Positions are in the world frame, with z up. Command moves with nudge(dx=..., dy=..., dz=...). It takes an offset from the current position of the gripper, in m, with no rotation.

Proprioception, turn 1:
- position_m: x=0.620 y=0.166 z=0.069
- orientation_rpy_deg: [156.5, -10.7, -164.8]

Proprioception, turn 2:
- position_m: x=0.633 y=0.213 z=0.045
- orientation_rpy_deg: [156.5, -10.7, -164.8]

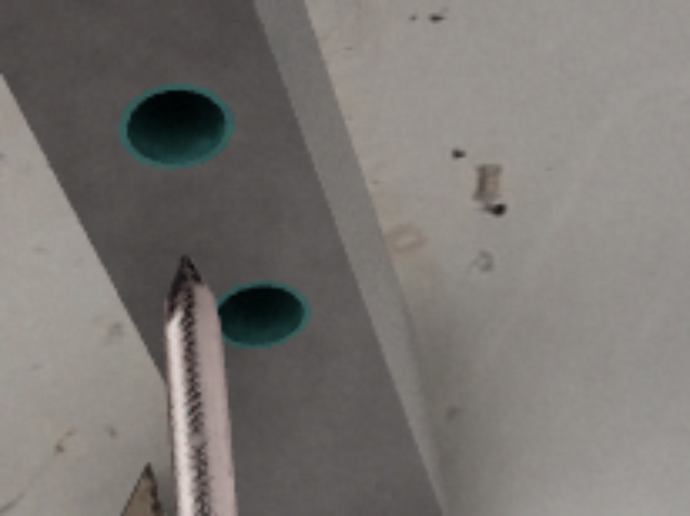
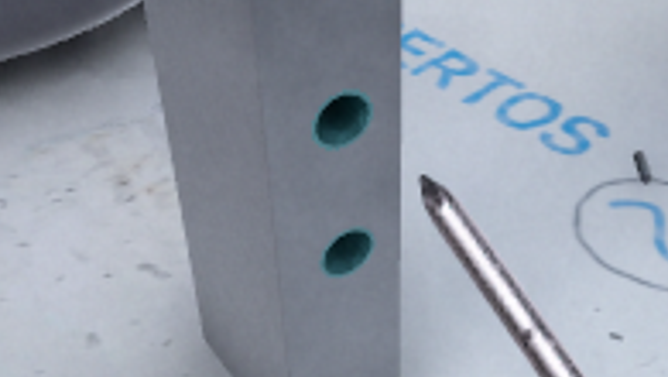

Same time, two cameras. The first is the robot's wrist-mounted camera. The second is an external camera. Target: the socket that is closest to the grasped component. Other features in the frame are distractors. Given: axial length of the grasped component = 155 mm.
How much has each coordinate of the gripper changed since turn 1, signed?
x=0.013 y=0.047 z=-0.024
